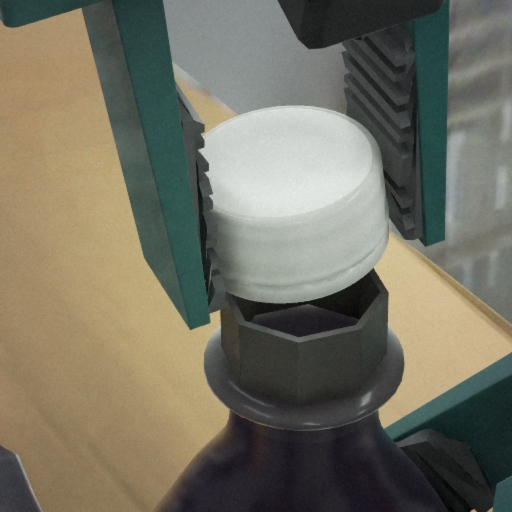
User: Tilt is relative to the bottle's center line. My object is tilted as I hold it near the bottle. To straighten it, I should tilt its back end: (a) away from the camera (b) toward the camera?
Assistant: a
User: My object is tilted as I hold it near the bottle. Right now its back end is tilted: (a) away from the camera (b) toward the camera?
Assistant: b
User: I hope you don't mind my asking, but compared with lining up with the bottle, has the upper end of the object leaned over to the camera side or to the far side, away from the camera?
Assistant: Camera side
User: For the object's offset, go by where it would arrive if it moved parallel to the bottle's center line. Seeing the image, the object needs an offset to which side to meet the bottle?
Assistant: The right
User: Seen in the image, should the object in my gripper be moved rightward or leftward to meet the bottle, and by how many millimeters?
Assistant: Rightward, 2.4 mm
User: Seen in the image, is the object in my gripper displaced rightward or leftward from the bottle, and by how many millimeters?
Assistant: Leftward, 2.4 mm
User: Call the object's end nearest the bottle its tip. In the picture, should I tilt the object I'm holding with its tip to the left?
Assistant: Yes
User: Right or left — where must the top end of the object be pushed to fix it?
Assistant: It must be pushed to the right.
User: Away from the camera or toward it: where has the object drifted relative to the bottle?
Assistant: Away from it
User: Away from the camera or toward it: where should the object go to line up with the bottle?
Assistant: Toward it
